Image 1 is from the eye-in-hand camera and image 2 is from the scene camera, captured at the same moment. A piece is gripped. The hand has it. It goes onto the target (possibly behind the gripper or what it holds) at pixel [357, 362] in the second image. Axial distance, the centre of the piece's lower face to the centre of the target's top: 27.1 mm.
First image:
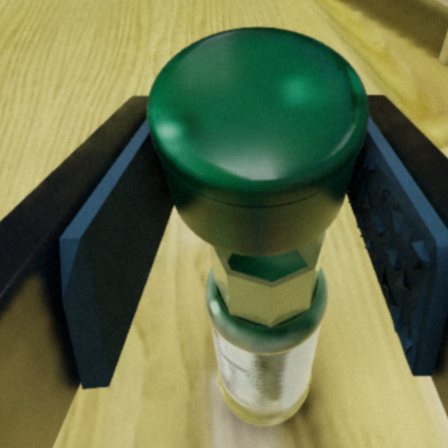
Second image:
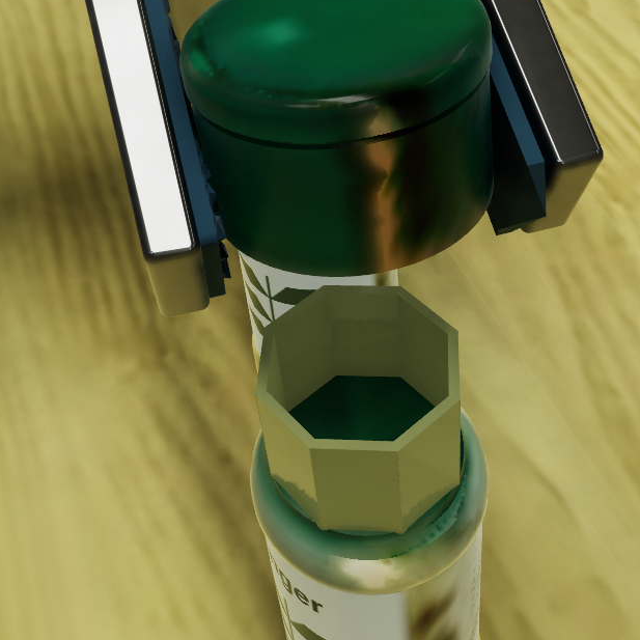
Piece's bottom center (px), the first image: (258, 176)
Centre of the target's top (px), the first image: (268, 234)
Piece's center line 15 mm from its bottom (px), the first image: (258, 127)
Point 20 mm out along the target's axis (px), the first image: (269, 180)
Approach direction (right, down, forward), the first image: [-0.01, 0.70, 0.71]
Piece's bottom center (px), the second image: (351, 188)
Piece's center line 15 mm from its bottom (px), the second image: (338, 83)
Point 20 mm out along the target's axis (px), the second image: (348, 263)
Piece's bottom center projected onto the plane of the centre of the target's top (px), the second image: (362, 328)
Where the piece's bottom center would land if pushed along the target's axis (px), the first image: (259, 253)
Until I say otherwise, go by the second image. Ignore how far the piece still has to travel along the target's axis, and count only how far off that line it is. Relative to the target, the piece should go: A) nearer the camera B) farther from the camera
A
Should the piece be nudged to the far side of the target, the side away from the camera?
No
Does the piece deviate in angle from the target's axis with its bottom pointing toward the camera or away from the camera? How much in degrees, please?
Toward, 9°
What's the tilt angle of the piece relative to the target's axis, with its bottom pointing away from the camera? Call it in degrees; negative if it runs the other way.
-9
